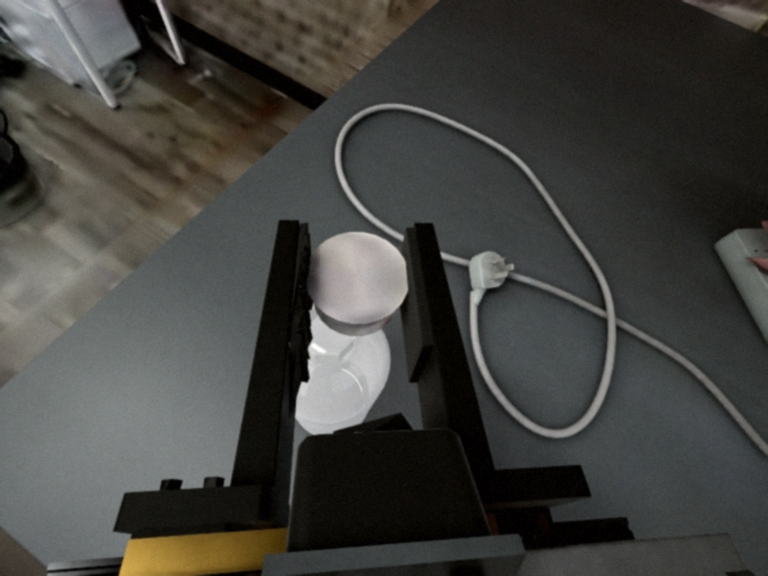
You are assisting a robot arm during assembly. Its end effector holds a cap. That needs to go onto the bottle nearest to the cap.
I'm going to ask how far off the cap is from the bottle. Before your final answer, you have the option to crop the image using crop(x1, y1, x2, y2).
crop(220, 230, 400, 410)
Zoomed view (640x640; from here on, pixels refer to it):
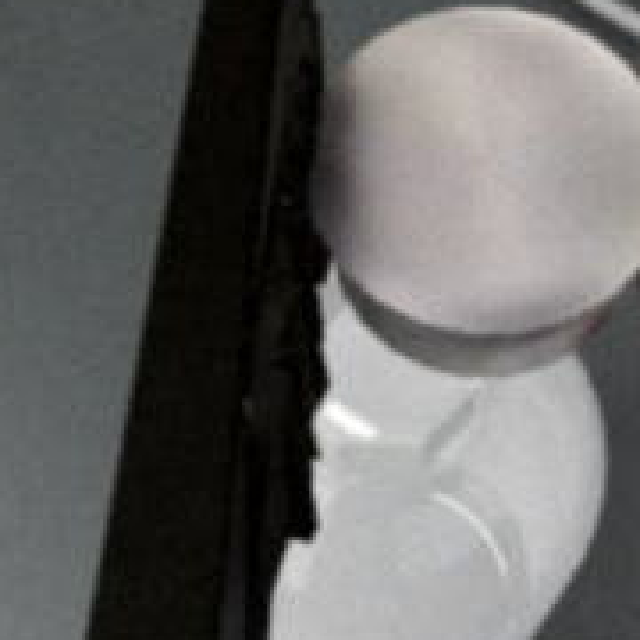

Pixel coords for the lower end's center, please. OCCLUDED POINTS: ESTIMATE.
(483, 234)

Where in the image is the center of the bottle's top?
(380, 347)

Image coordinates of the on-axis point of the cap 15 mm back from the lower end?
(490, 168)

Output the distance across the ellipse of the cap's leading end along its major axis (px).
303 px

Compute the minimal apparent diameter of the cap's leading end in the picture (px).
273 px

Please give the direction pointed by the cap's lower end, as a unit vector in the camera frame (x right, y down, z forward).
[-0.11, 0.44, 0.89]

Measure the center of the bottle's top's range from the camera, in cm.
16.7 cm

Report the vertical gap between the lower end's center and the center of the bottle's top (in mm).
32.1 mm

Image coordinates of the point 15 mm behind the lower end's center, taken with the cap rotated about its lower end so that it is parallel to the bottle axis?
(491, 169)

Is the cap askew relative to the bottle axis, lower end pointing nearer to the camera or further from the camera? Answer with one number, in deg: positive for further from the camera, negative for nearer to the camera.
-1

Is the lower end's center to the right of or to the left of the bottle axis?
right

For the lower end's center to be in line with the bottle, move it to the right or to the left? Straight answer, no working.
left

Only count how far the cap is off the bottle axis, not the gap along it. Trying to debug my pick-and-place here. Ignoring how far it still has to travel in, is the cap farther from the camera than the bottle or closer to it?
Farther

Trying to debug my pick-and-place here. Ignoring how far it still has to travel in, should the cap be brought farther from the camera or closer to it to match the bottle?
Closer
